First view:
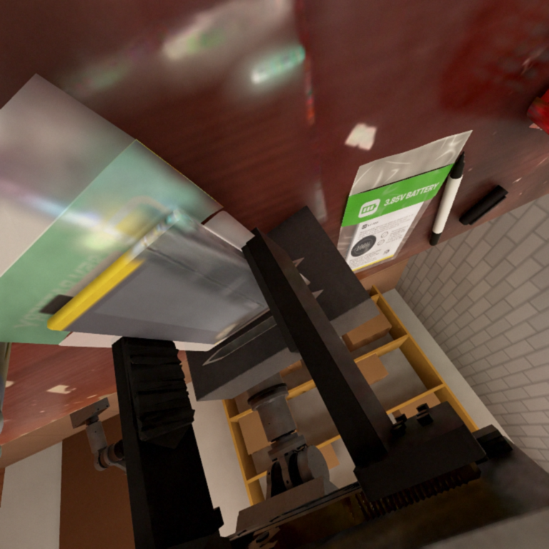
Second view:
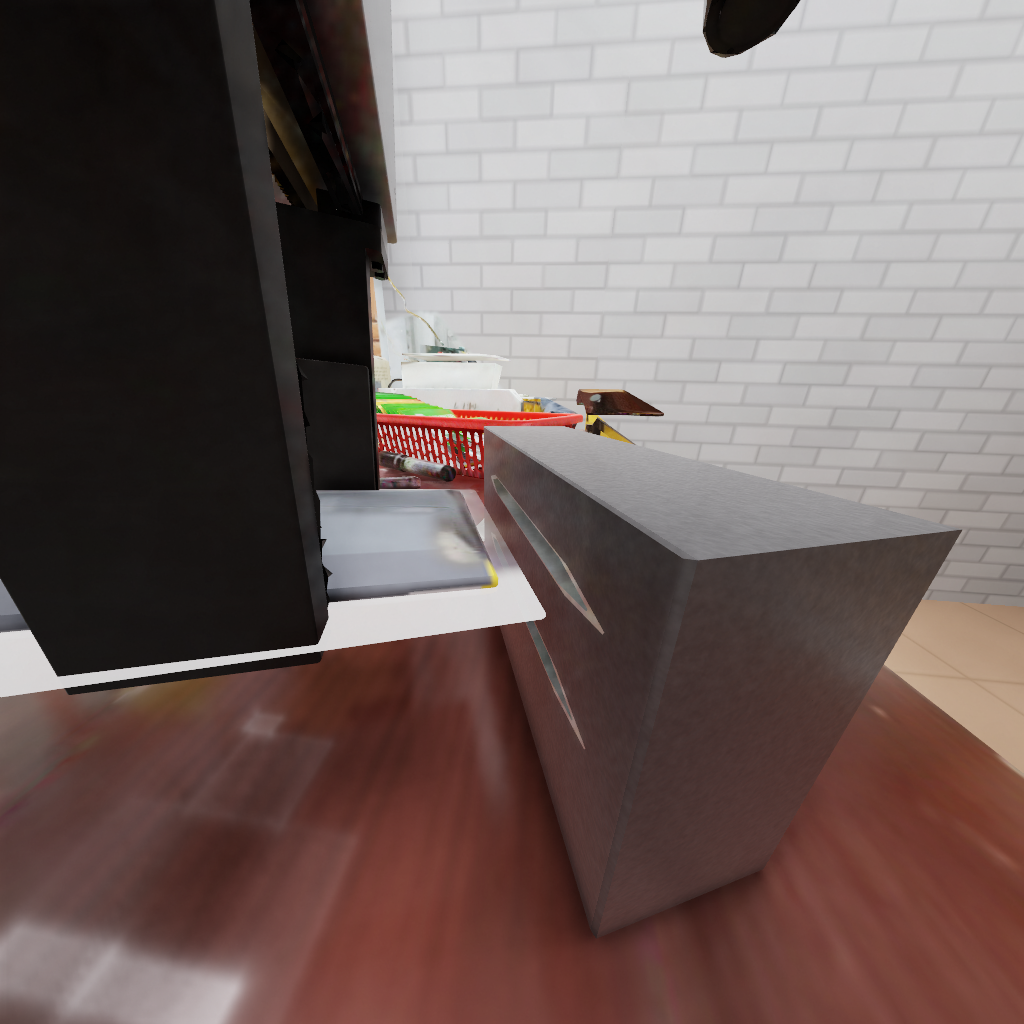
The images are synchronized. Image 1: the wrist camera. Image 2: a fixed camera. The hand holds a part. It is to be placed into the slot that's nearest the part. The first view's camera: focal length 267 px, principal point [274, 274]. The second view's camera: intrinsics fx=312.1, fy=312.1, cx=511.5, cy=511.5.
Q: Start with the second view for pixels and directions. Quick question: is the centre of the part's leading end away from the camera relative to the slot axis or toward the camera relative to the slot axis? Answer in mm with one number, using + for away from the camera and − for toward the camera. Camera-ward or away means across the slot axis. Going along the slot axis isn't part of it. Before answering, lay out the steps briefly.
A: The second view: leading end at [498, 527], slot at [520, 517]
The first view: leading end at [257, 318], slot at [259, 329]
Let g be the gap along the axis, d the offset away from the second view's camera, and s the offset downward in the second view
s ≈ 2.6 mm
In the second view it looks 6.6 mm out along the axis: 0.97 g + 0.26 d = 6.6
In the first view it looks -5.9 mm across the axis (down is positive): -0.93 d - 0.36 s = -5.9
Solving: g = 5.4 mm, d = 5.3 mm
Answer: 5.3
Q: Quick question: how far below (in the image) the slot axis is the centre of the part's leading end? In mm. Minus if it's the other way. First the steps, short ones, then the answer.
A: Leading end at [498, 527], slot at [520, 517]
Gap along the axis ≈ 5.4 mm
Pushed straight in, it lands at [516, 526]
Its miss has a component of 8.7 px down in the image
Scale that way ≈ 3.38 px/mm
Offset = 8.7 / 3.38 = 2.6 mm
Answer: 2.6
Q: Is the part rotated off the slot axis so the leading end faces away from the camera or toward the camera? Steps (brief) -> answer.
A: If it were straight, the part would be seen about 79° from end-on
It's seen about 76° from end-on
Its rear end leans 79 - 76 = 3° toward the camera, so its leading end points away from the camera
Answer: away
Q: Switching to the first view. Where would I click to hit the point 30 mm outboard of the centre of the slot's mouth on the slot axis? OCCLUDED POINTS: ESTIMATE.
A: [231, 320]
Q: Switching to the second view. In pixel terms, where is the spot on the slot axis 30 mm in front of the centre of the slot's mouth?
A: [411, 524]
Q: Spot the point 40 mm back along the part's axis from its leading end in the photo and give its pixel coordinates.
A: [351, 536]
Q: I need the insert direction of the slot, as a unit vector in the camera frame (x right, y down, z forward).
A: [0.97, -0.06, 0.23]
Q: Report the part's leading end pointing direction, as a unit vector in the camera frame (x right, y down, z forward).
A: [0.96, -0.04, 0.29]
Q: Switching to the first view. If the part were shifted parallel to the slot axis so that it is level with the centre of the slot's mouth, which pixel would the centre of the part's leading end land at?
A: [261, 320]
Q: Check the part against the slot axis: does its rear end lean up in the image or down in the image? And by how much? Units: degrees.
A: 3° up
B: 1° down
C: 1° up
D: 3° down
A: D
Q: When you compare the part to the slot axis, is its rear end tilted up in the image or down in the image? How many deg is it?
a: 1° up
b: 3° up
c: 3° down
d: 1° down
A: c
